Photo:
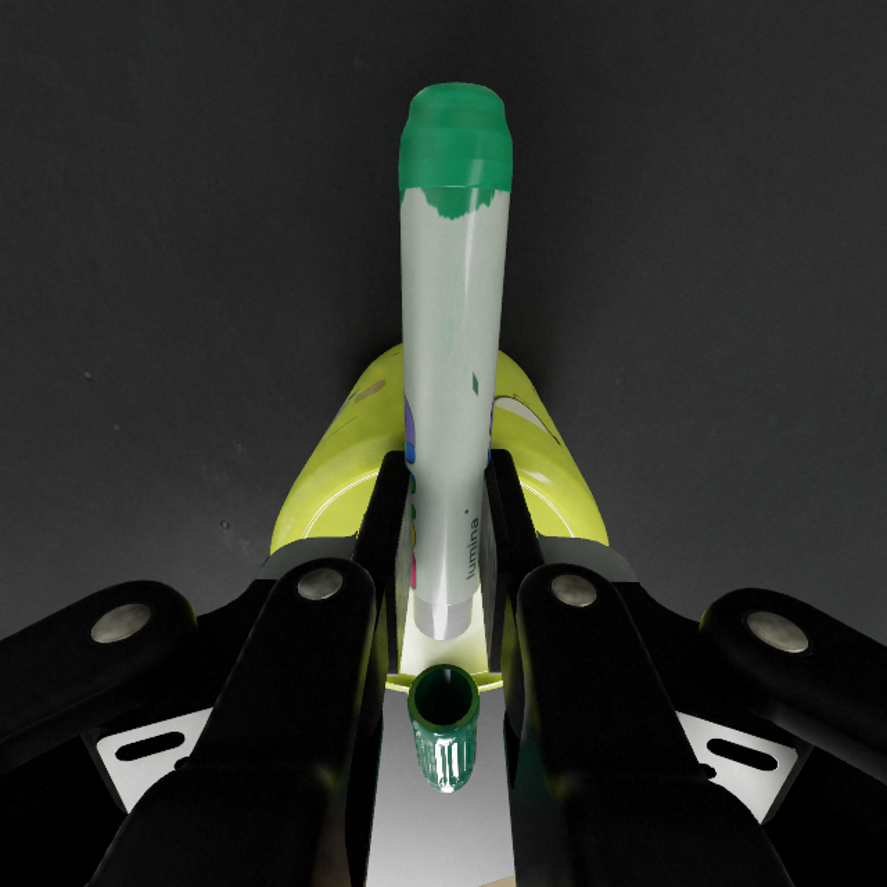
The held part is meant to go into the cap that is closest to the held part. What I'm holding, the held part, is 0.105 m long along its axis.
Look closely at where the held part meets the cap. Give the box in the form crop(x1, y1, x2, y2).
crop(240, 410, 580, 750)
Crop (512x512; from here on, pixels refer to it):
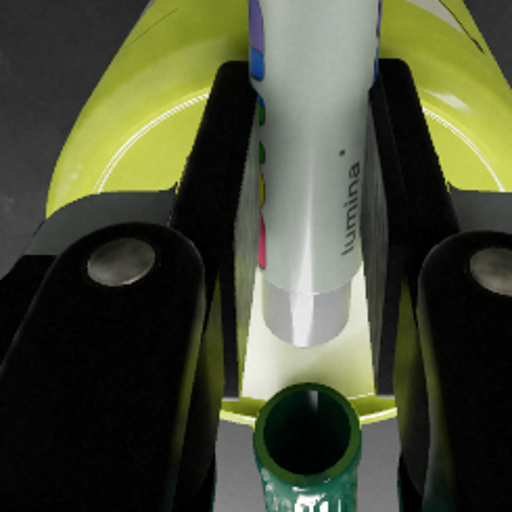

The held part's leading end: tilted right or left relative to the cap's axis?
Left

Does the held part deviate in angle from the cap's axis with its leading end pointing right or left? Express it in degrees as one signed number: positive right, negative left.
-3

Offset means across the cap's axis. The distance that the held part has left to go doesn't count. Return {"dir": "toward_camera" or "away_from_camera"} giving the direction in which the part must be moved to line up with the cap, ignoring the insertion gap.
{"dir": "toward_camera"}

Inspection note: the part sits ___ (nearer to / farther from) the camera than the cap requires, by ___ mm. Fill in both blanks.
Farther from, 2 mm

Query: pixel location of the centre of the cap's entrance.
[307, 430]

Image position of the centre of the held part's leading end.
[304, 344]

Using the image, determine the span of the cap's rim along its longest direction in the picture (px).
88 px

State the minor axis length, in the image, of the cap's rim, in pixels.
83 px

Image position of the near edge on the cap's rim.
[309, 475]

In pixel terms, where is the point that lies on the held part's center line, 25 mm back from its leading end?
[307, 220]

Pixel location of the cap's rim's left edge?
[262, 433]

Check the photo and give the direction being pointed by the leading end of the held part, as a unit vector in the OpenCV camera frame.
[-0.02, 0.90, 0.43]

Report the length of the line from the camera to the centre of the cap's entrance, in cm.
12.8 cm

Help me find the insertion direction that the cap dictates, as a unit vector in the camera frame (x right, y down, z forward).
[0.04, 0.90, 0.44]

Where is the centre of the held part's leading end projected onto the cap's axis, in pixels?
[302, 353]

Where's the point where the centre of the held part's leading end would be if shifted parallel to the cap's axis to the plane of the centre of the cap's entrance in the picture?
[309, 420]
